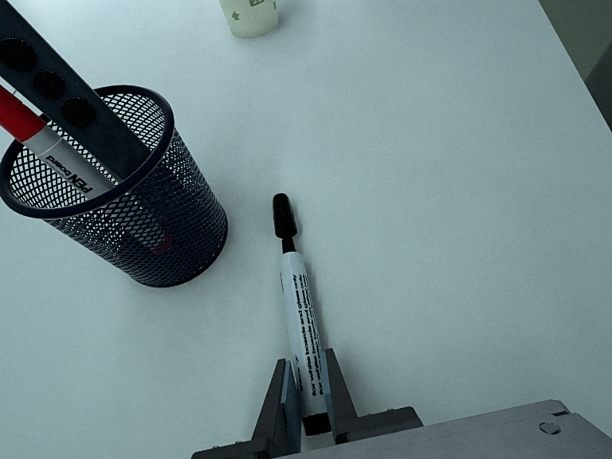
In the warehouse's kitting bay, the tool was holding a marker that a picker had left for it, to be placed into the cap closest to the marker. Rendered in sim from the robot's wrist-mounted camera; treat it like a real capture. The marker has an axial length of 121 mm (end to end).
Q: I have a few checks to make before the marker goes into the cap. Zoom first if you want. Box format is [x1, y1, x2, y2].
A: [230, 190, 330, 290]
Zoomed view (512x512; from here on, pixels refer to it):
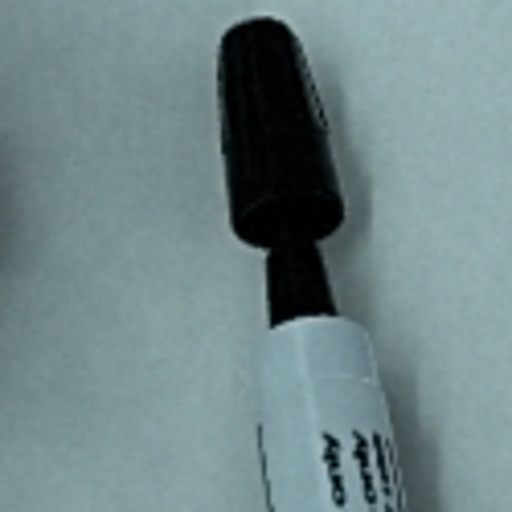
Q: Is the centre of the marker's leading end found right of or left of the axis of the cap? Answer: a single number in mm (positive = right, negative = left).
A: -0.3
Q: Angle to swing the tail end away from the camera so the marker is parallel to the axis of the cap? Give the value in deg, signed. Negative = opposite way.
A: 2
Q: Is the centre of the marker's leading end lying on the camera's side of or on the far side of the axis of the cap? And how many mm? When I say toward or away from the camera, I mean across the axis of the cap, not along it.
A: camera's side, 1.6 mm
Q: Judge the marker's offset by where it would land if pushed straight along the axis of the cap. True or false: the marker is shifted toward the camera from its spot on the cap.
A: True
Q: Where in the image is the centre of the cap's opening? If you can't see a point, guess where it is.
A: (289, 221)
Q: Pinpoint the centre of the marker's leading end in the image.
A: (287, 221)
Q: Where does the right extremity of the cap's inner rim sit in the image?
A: (338, 212)
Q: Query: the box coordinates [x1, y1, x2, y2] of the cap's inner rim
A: [241, 193, 338, 247]
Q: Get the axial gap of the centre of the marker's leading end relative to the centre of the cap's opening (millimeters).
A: 0.9 mm
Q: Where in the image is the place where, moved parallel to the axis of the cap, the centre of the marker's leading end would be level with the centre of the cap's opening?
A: (286, 215)
